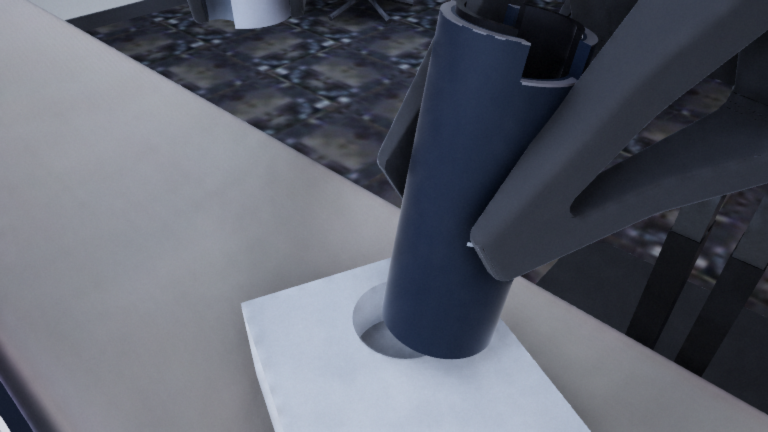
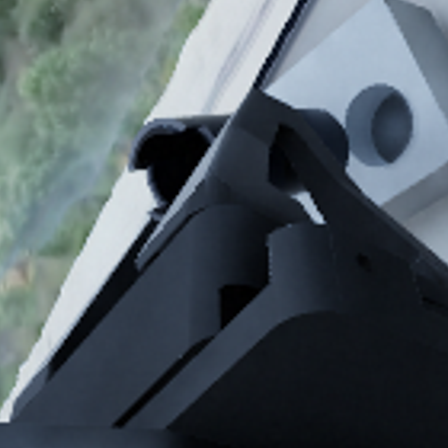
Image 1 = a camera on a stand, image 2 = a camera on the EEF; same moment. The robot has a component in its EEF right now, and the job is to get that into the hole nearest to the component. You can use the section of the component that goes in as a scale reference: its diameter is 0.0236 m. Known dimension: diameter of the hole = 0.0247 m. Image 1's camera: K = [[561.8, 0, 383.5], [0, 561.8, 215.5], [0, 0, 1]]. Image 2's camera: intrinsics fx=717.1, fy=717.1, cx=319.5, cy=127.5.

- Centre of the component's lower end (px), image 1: [437, 318]
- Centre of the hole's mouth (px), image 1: [403, 316]
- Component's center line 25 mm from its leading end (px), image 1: [464, 218]
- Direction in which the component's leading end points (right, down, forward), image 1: [-0.15, 0.83, 0.54]
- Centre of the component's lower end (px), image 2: [315, 148]
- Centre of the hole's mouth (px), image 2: [377, 125]
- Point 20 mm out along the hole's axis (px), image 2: [335, 120]
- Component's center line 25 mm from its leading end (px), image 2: [263, 156]
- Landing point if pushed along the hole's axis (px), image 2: [344, 150]
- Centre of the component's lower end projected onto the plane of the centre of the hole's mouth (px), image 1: [433, 360]
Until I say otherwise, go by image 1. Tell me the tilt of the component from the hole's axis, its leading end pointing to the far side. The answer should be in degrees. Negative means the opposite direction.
-6
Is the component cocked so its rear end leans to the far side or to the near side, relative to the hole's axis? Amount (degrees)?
Far side, 6°
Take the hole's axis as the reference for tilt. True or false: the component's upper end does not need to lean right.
true
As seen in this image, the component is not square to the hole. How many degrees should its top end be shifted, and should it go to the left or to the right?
7 degrees, to the left
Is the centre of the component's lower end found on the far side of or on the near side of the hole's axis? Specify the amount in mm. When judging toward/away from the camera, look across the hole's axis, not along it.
Near side, 11.9 mm
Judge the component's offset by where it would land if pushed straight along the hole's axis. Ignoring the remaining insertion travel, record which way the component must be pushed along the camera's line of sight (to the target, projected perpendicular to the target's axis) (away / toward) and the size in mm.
Away, 11.9 mm
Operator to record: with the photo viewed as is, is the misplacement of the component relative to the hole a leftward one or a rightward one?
Rightward
